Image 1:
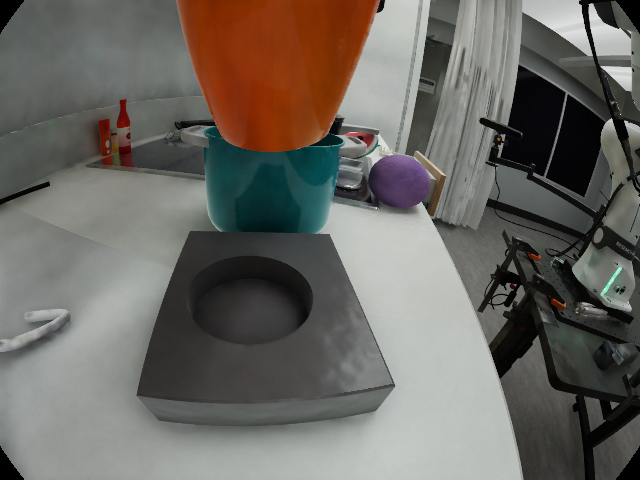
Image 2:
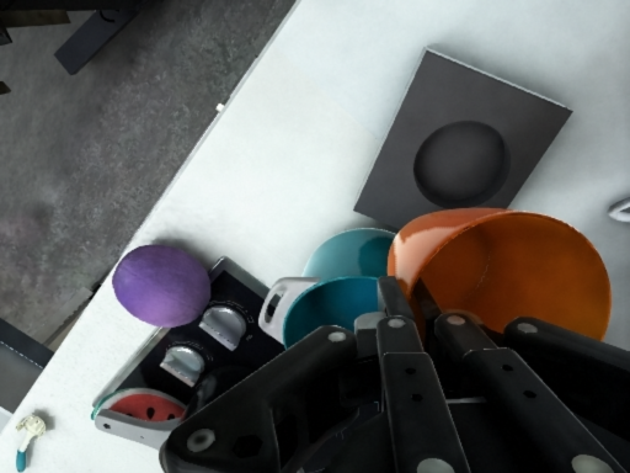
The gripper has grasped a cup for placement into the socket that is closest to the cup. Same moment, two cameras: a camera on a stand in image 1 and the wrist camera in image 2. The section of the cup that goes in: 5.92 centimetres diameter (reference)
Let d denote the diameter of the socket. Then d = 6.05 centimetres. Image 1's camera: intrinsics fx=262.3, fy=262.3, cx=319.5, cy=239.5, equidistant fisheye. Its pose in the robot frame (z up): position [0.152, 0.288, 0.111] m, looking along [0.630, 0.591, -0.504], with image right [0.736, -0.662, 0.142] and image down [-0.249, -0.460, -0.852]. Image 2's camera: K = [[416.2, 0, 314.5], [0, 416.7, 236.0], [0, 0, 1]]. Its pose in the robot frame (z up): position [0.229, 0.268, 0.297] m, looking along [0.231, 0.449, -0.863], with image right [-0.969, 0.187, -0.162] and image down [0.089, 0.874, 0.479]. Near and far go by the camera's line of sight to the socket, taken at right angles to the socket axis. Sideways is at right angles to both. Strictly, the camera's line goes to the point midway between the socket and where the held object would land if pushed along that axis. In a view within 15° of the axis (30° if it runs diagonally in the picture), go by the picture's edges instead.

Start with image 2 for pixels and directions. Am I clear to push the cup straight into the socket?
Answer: Not yet. Swing the cup's rear end 18.1 deg to the left and 11.0 deg away from the viewer, pivoting on its leading end. Move the cup 2.85 cm to the right and 1.91 cm toward the viewer. Then guide it straight in.
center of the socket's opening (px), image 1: (249, 292)
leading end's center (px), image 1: (274, 124)
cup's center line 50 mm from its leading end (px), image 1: (276, 16)
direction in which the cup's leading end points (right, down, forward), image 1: [-0.09, 0.62, 0.78]
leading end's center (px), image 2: (433, 259)
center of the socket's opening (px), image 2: (461, 167)
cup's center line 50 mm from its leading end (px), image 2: (474, 290)
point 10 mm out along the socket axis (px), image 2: (463, 172)
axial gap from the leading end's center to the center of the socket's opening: 7.16 cm
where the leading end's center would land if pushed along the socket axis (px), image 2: (425, 204)
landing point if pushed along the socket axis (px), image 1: (265, 253)
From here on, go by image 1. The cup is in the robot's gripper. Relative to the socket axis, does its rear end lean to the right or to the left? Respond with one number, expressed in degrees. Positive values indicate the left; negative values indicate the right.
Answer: +6.3
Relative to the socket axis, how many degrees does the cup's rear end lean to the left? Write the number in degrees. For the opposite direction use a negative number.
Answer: +6.3
